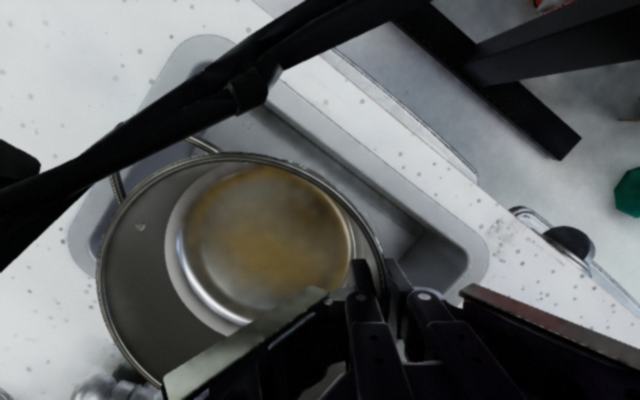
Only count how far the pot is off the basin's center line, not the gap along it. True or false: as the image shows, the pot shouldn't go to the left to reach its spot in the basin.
True
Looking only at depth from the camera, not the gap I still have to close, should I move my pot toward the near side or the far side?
Toward the far side.
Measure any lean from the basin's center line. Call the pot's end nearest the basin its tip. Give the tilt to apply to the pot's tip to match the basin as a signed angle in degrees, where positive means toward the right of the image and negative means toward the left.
-4°
